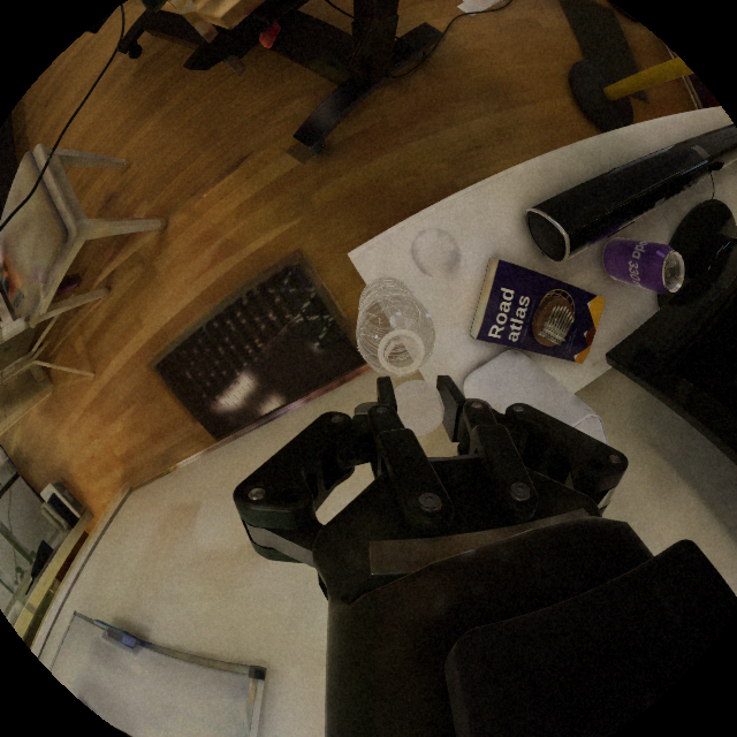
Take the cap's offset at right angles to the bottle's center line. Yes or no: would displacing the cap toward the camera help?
Yes

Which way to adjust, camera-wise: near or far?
Near.

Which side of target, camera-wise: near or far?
Far.

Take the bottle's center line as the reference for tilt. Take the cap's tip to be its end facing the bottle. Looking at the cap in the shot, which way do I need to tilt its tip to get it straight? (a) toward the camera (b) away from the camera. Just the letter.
b

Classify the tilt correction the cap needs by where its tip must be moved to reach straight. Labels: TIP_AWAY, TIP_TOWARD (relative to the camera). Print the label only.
TIP_AWAY

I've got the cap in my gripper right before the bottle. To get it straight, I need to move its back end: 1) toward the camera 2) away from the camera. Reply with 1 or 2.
1
